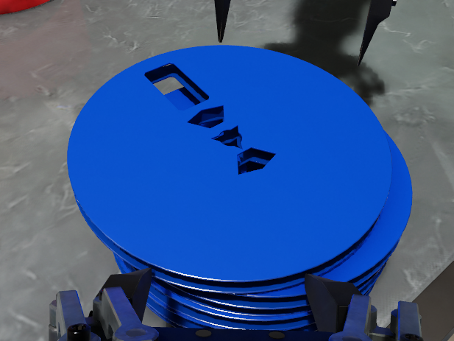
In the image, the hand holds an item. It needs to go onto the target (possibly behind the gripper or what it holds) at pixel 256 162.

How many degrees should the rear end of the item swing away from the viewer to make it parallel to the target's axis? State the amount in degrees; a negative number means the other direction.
4
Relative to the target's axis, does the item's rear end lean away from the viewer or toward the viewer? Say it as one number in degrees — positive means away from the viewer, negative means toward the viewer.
-4
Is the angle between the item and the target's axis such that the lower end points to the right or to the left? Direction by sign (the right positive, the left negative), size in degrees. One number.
-1
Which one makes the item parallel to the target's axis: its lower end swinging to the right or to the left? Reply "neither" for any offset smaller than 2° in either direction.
neither
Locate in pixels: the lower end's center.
[229, 151]
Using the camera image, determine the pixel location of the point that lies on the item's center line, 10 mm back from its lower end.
[230, 139]
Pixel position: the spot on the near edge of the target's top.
[251, 297]
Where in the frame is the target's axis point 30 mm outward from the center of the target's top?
[260, 123]
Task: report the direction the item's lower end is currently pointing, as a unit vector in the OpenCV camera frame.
[-0.03, 0.67, 0.74]
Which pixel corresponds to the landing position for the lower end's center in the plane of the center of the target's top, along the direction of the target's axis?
[228, 162]
